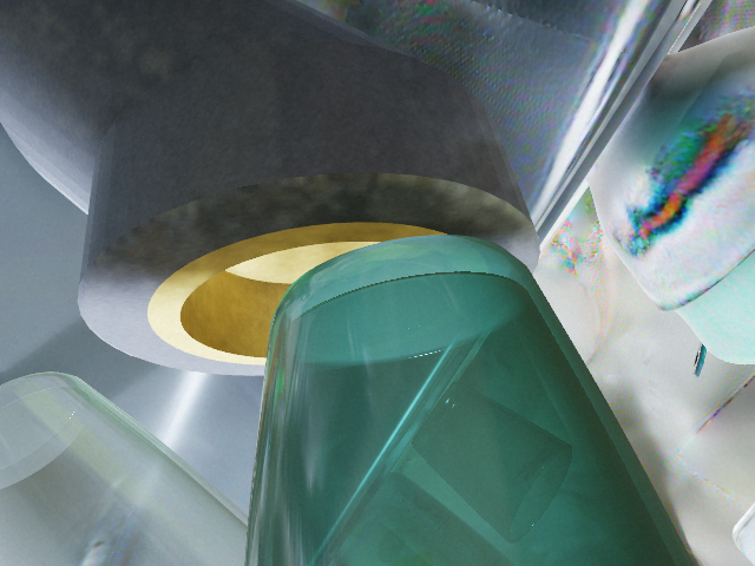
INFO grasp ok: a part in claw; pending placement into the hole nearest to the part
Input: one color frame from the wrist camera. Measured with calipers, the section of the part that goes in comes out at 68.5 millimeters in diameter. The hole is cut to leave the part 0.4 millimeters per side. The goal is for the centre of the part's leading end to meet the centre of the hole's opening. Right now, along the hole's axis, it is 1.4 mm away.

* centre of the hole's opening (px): [328, 314]
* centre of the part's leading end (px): [398, 295]
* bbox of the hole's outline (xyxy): [179, 241, 462, 358]
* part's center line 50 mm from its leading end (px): [446, 528]
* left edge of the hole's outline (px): [191, 337]
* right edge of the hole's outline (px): [461, 291]
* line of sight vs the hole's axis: 68 degrees
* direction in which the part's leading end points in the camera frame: [-0.17, -0.90, 0.41]
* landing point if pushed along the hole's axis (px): [397, 290]

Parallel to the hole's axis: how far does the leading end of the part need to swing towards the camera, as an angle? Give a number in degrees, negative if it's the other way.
-1

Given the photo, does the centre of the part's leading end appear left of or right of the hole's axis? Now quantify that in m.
right, 0.0178 m

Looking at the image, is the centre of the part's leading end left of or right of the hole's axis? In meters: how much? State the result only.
right, 0.0178 m

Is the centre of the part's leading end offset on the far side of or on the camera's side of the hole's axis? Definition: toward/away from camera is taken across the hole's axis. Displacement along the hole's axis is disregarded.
camera's side

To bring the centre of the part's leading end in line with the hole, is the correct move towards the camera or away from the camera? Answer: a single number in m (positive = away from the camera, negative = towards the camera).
0.0075
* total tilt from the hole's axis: 1 degree
